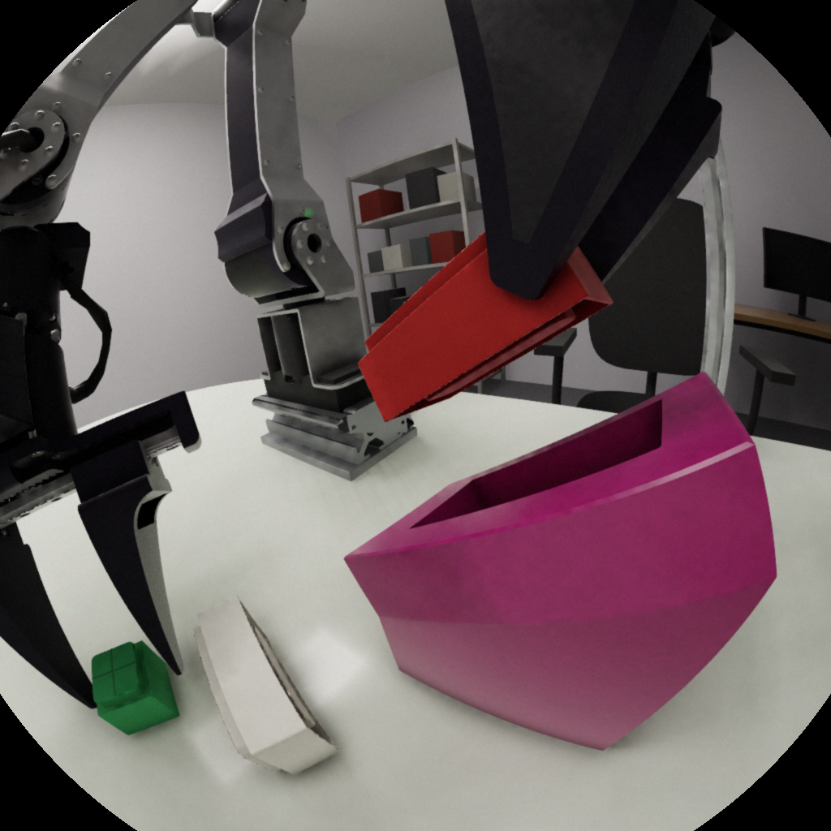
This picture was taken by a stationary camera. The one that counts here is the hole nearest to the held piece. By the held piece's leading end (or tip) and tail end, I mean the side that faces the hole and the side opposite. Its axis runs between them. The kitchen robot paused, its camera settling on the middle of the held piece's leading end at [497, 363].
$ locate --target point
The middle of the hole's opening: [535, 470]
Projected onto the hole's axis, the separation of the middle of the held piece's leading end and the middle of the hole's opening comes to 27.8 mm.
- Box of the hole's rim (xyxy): [407, 398, 662, 529]
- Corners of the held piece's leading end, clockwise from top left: [383, 423], [588, 295], [614, 302], [449, 398]
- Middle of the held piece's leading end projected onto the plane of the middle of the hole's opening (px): [547, 458]
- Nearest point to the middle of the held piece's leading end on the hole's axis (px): [481, 368]
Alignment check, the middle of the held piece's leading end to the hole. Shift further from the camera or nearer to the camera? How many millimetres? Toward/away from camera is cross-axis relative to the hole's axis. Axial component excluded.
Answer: Nearer, 6.1 mm
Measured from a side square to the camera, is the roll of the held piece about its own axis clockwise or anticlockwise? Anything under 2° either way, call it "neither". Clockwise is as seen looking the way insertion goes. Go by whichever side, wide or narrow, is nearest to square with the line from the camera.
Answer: Clockwise
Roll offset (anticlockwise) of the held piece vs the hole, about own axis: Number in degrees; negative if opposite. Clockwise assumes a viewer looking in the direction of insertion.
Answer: -1
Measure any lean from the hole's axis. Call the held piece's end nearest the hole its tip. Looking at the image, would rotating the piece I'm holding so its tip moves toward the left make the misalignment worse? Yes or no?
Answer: Yes
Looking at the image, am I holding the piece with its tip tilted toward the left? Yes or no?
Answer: Yes
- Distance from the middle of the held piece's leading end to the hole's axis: 7.3 mm
